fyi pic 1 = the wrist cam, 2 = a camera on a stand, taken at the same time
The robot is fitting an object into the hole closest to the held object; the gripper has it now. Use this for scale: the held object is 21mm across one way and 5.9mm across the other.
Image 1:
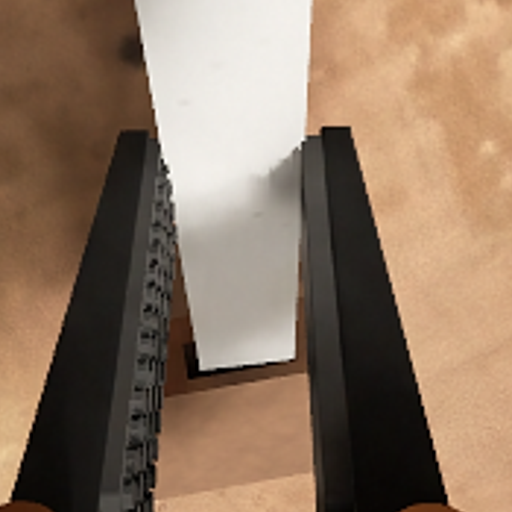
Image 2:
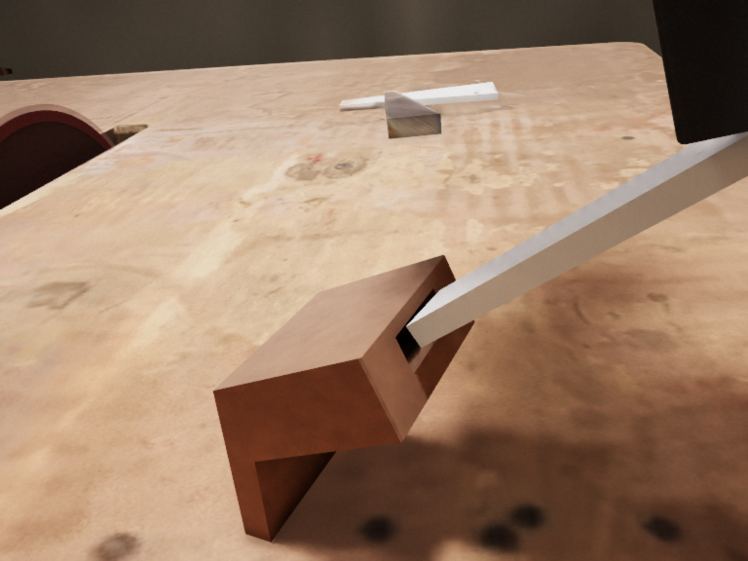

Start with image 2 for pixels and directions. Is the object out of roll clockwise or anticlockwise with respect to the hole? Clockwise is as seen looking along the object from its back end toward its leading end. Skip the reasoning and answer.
Clockwise
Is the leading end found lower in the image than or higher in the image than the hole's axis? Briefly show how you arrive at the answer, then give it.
Leading end at [430, 317], hole at [423, 328]
Gap along the axis ≈ 3.9 mm
Pushed straight in, it lands at [417, 320]
Its miss has a component of 9.5 px toward the top of the picture
Scale that way ≈ 4.15 px/mm
Offset = 9.5 / 4.15 = 2.3 mm
So: Higher
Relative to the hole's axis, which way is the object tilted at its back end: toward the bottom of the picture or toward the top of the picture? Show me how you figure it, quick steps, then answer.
Leading end at [430, 317]
50 mm back along its center line: [620, 212]
If it were straight, that would be at [647, 264]
The difference has a component of 56.4 px toward the top of the picture
At about 5.11 px/mm, that's 56.4 / 5.11 = 11.0 mm
Its back end leans asin(11.0 / 50) = 13° that way, so its leading end points toward the bottom of the picture
So: Up
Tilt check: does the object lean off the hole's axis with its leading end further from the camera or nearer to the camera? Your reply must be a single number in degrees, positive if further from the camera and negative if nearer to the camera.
4
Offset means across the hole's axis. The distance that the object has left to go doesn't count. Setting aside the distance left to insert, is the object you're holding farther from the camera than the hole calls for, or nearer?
Nearer
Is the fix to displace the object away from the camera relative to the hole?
Yes
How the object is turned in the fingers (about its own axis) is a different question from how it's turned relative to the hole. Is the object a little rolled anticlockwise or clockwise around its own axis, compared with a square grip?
Anticlockwise
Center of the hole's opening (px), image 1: [238, 352]
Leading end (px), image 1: [245, 352]
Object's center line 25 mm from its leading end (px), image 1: [242, 306]
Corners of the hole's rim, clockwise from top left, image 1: [182, 343], [287, 325], [297, 360], [188, 379]
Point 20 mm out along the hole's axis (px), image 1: [233, 298]
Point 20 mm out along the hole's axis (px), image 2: [498, 311]
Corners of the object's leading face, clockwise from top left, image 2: [439, 290], [453, 309], [421, 347], [406, 326]
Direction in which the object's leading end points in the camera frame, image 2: [-0.69, 0.44, 0.57]
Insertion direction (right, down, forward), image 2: [-0.81, 0.24, 0.54]
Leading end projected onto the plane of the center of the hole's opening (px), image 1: [246, 362]
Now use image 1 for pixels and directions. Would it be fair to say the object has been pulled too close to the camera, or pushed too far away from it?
pulled
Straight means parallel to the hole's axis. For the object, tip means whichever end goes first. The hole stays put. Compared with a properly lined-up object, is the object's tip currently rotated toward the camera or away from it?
The tip is rotated 13° away from the camera.
